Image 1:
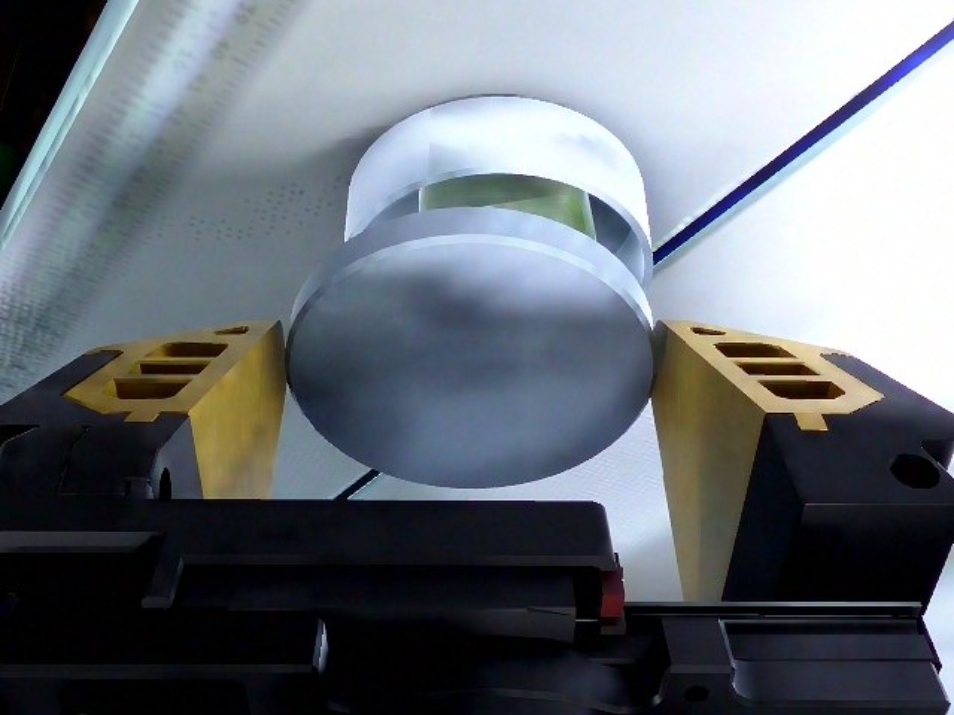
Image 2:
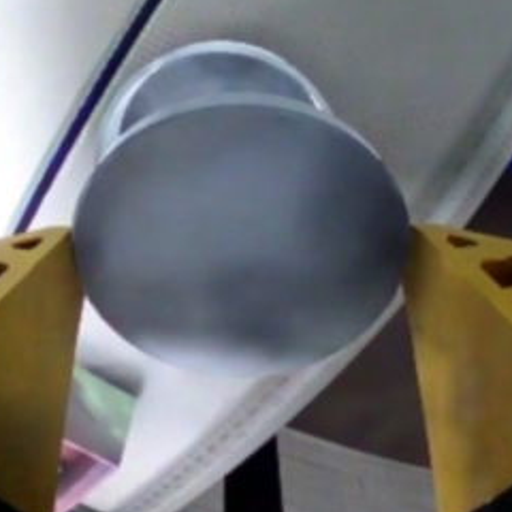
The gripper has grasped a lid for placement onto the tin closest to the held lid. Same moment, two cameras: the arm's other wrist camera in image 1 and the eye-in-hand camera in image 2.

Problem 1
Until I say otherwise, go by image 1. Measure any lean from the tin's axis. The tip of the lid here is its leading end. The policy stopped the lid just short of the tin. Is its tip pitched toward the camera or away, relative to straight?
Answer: Its tip is pitched away from the camera.
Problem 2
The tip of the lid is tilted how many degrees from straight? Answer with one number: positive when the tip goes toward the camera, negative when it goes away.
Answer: -8°
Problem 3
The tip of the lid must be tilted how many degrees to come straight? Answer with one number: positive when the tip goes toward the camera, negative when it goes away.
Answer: +8°
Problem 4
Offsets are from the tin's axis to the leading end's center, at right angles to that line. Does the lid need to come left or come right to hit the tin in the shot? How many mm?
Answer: Right, 5 mm
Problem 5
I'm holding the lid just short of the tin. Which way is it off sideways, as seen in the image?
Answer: Left.
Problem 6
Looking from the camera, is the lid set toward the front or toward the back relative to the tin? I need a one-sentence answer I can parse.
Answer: It is set toward the front.
